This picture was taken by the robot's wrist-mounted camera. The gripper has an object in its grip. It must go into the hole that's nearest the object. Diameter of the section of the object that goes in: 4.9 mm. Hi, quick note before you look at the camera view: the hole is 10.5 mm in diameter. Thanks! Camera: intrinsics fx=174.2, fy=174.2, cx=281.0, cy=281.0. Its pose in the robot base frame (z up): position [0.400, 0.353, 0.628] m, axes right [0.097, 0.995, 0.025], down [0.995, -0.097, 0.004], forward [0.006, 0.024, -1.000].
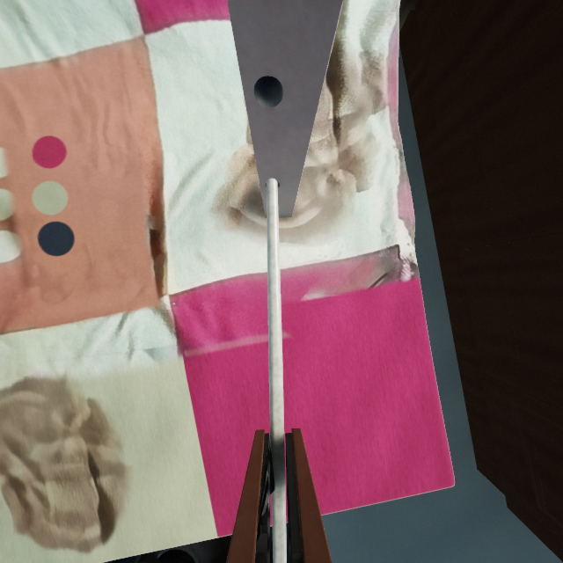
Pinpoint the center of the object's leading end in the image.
x=271, y=180

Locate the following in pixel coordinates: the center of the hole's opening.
x=268, y=93

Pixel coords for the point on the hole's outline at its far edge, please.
x=269, y=107

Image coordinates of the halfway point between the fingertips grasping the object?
x=278, y=457

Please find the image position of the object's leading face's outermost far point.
x=271, y=183

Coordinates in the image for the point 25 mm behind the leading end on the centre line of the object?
x=273, y=241

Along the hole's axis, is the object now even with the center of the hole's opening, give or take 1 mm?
no

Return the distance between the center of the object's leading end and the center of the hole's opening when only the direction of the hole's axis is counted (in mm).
26.2

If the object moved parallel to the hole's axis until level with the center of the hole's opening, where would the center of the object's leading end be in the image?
x=269, y=117

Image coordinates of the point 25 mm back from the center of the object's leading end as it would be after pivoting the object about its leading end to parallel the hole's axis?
x=273, y=240

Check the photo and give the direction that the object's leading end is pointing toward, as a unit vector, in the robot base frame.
[-0.99, 0.08, 0.08]

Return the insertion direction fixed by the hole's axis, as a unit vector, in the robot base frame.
[-1.00, 0.06, 0.00]

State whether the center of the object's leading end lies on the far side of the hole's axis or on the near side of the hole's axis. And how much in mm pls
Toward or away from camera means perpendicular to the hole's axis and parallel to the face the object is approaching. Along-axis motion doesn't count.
9.2 mm to the far side

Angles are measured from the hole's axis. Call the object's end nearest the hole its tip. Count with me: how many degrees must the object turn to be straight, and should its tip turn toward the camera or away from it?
5 degrees, away from the camera.

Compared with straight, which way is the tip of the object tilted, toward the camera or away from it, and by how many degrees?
Toward the camera, 5°

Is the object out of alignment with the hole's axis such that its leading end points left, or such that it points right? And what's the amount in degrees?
1° right
